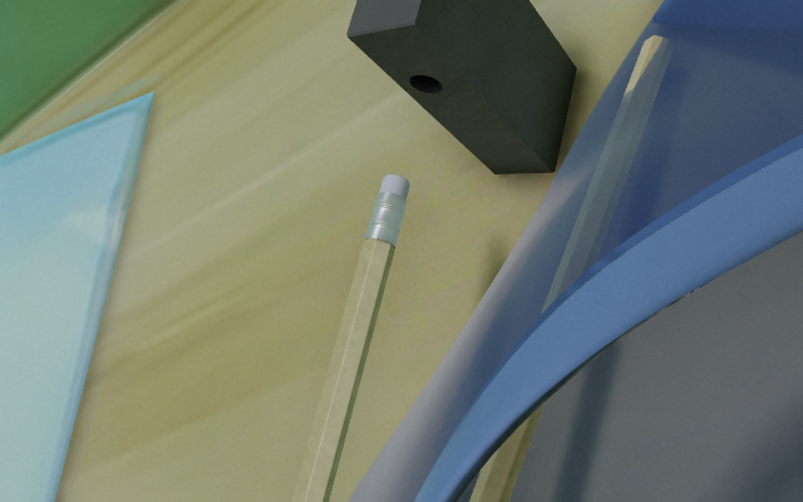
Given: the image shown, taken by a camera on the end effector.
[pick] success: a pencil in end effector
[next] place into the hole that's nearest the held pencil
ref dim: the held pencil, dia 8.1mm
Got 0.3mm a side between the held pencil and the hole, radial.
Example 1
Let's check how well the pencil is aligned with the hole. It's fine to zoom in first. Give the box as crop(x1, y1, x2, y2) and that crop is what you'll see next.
crop(270, 60, 540, 330)
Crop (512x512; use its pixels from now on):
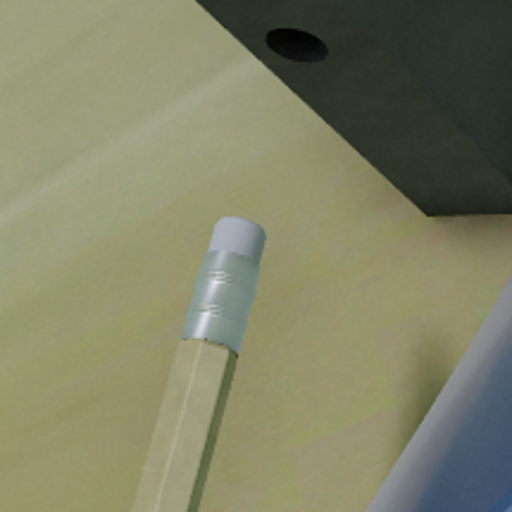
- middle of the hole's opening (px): [296, 45]
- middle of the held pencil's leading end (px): [242, 226]
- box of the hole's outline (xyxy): [265, 28, 328, 62]
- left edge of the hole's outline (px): [265, 37]
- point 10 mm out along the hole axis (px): [278, 111]
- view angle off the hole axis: 62°
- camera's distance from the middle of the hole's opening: 19.0 cm
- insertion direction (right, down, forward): [0.25, -0.93, 0.26]
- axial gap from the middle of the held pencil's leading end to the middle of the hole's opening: 25 mm
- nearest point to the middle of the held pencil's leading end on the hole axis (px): [250, 214]
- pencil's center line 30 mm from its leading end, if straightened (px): [183, 440]
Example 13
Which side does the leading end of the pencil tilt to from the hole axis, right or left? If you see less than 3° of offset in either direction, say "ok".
ok
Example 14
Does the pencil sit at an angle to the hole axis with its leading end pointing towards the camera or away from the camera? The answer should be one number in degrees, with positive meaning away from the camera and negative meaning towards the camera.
4
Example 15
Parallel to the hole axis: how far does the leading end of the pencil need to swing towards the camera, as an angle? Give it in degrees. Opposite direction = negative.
4
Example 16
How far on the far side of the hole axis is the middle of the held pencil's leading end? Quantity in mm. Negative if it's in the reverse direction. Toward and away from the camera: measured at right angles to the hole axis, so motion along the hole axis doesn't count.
5
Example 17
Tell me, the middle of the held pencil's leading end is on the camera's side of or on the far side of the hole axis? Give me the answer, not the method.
far side
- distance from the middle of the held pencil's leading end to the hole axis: 5 mm
